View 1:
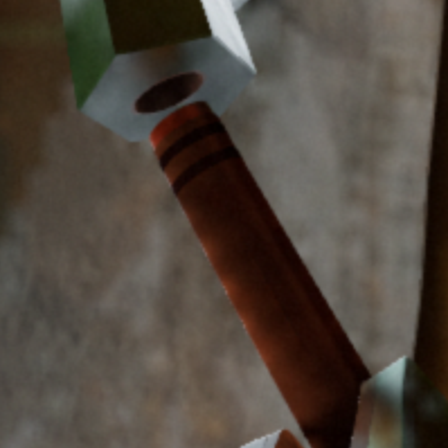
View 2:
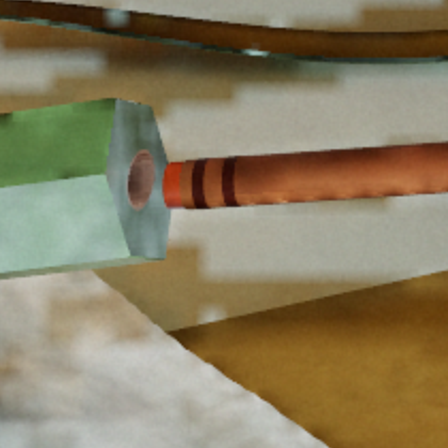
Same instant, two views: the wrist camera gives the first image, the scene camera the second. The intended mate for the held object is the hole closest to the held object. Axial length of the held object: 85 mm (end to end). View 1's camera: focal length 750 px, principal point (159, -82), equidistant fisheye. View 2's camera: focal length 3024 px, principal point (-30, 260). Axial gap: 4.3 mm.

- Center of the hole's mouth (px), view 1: (168, 93)
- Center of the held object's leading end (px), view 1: (177, 119)
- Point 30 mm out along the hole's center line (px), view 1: (212, 258)
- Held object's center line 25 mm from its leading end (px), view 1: (247, 248)
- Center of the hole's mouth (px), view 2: (141, 179)
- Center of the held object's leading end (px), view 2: (167, 186)
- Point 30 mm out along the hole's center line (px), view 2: (312, 157)
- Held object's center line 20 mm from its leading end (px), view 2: (287, 177)
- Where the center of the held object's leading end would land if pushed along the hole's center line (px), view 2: (142, 189)
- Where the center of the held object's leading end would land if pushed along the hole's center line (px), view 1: (171, 98)
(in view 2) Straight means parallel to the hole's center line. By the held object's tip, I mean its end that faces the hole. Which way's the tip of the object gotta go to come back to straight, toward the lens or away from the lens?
Away
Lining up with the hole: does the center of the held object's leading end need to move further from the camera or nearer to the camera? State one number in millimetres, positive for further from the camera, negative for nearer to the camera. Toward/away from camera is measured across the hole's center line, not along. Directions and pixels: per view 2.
-0.3
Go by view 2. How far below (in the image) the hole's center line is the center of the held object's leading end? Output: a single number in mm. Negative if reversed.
+1.6
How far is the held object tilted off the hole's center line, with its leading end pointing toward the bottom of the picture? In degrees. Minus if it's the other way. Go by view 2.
-3.4
